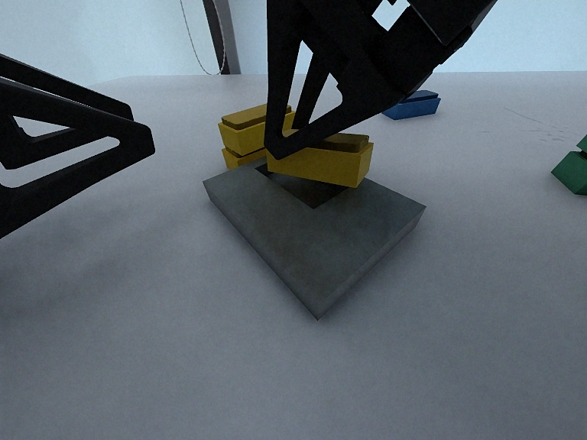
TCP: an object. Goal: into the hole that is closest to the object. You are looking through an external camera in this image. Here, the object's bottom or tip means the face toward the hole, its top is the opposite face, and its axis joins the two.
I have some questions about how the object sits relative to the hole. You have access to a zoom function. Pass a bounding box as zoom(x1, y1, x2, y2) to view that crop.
zoom(220, 60, 440, 280)
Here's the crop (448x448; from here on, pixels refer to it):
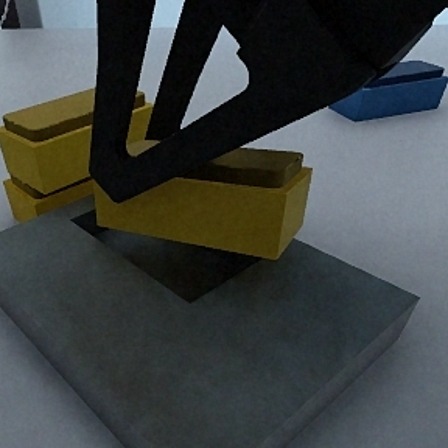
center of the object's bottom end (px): (198, 225)
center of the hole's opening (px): (161, 236)
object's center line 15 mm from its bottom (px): (199, 181)
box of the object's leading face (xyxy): [96, 201, 302, 260]
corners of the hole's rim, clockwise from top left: (69, 219), (141, 189), (267, 255), (189, 303)
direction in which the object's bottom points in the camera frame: [0.02, 0.84, 0.55]
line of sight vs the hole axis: 58 degrees
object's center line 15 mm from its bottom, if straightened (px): (199, 184)
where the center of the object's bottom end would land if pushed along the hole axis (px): (197, 242)

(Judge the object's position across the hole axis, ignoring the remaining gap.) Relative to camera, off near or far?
Near

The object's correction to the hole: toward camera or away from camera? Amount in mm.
Away from camera, 4.3 mm.

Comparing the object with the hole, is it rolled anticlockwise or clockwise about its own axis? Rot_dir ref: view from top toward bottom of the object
anticlockwise

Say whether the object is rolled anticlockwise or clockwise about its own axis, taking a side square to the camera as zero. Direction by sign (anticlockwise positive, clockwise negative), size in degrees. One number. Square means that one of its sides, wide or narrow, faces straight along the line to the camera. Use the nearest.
-24

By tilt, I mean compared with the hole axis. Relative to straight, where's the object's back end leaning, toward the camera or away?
It's leaning away from the camera.
